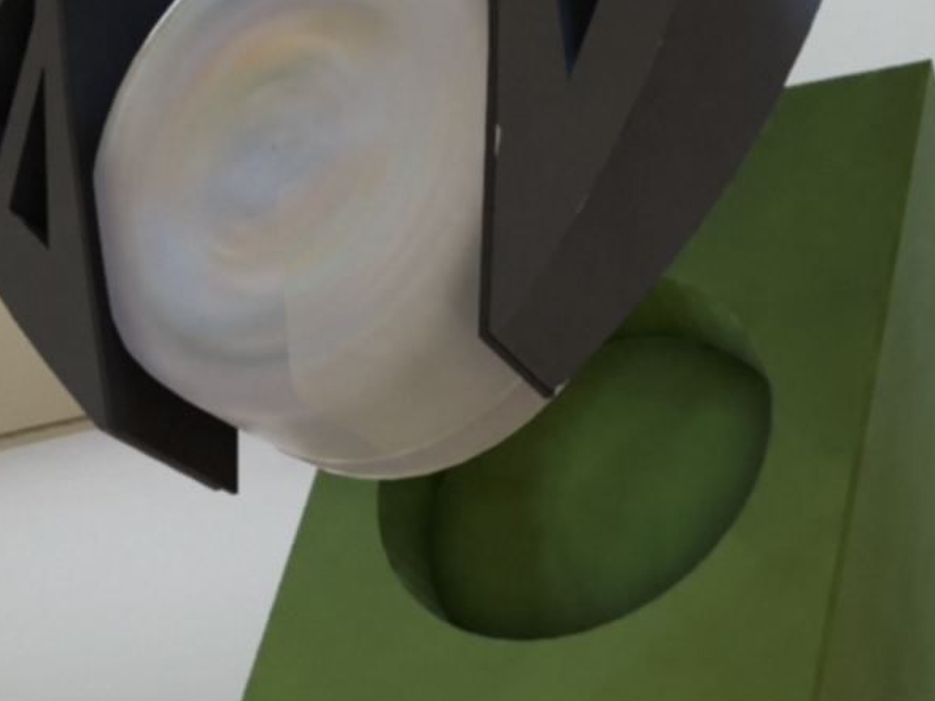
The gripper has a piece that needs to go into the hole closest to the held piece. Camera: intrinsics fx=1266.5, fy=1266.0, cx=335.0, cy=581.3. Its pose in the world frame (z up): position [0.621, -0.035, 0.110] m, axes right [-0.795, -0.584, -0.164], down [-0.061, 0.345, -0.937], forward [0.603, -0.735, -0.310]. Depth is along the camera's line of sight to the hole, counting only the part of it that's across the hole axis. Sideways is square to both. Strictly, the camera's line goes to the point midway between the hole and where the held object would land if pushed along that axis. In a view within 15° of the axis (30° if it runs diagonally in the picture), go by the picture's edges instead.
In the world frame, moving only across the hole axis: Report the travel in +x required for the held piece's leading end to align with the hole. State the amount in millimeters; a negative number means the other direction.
0
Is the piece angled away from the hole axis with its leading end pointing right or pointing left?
Right
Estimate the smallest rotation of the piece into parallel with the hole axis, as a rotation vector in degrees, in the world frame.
[17, 3, -3]
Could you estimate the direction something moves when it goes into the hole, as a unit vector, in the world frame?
[0.00, -0.70, -0.71]
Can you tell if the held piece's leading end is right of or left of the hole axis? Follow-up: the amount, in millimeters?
1 mm right
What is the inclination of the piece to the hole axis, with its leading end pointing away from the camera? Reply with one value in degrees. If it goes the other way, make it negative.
+15
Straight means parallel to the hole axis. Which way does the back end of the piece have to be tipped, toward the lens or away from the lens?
Away from the lens
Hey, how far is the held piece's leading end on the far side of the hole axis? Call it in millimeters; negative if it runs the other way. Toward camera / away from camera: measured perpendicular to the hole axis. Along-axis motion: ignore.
0
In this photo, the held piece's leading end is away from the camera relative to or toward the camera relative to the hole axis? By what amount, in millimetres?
0 mm
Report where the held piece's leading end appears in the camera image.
(410, 249)
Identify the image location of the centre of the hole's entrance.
(557, 447)
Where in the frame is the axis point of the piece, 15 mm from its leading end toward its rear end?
(316, 179)
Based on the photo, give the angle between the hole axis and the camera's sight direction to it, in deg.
40
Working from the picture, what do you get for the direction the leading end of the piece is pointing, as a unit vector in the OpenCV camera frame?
[0.53, 0.14, 0.84]
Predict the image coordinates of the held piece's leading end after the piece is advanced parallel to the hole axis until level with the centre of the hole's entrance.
(562, 442)
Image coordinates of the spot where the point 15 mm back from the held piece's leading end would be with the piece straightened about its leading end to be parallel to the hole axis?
(317, 131)
